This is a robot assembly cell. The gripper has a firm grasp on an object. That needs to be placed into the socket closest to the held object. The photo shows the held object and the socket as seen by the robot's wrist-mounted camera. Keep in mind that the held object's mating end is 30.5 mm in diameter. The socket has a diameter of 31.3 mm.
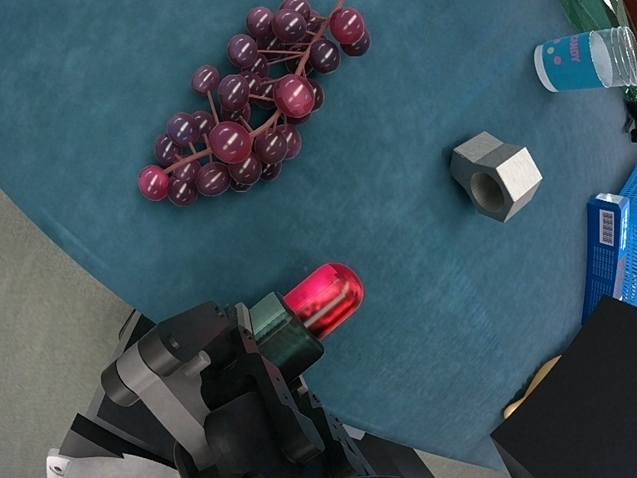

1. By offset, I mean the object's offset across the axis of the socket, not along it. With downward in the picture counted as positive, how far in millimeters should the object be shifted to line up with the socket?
+4.9 mm
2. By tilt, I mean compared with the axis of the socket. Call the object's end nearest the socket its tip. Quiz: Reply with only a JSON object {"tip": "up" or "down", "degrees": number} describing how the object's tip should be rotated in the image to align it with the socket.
{"tip": "down", "degrees": 8}
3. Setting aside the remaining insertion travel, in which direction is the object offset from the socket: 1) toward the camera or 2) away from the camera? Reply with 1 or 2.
1
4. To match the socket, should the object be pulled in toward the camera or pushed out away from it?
Pushed out
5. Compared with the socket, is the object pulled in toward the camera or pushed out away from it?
Pulled in
